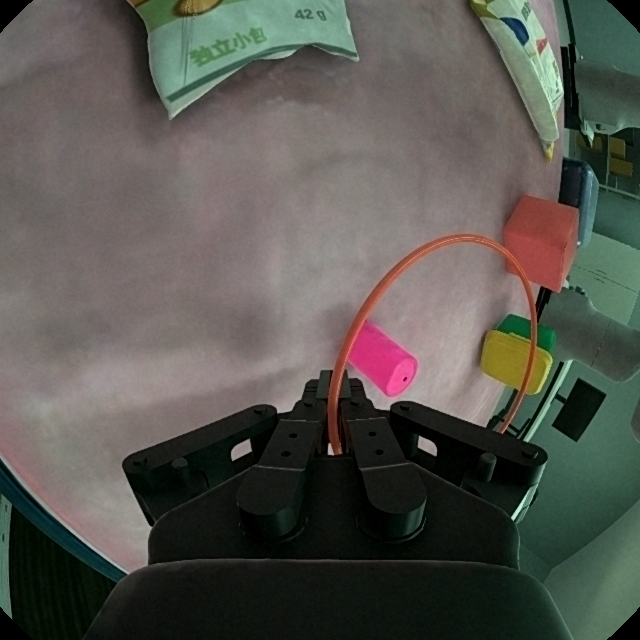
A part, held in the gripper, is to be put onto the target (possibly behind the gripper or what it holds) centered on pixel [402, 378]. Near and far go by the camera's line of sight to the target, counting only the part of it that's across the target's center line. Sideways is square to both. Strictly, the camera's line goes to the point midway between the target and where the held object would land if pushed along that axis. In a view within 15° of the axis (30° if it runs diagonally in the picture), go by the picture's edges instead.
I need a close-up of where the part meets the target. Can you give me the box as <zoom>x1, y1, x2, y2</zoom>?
<zoom>150, 130, 540, 520</zoom>
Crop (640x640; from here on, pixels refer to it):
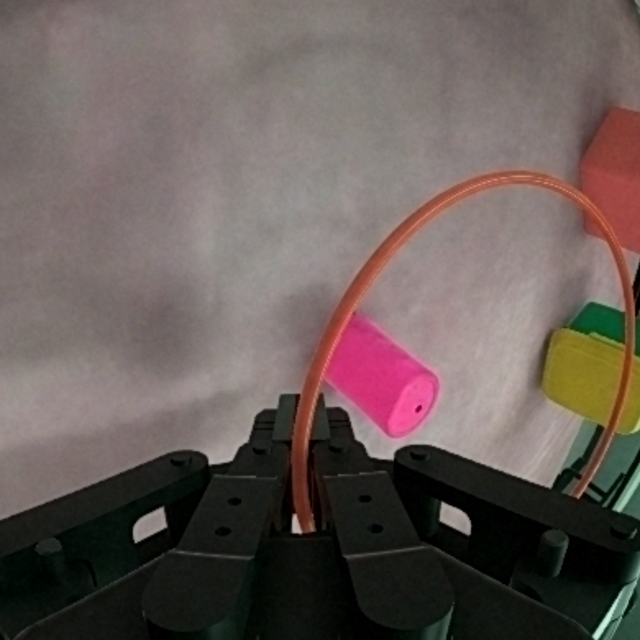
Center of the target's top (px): [414, 407]
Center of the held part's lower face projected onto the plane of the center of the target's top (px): [433, 364]
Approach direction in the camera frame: [-0.53, -0.40, 0.75]
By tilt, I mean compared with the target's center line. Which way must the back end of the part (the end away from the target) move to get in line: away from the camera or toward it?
Away from the camera
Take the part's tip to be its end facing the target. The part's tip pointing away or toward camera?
away
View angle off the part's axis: 52°
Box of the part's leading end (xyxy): [290, 170, 628, 599]
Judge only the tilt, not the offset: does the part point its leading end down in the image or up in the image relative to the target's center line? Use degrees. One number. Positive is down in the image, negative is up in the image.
3
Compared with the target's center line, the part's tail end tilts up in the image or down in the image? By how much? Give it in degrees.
Up, 3°
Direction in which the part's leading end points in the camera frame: [-0.33, -0.20, 0.92]
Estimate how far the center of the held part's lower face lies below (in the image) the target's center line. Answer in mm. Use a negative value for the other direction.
-16
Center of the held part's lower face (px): [507, 411]
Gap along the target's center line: 33 mm
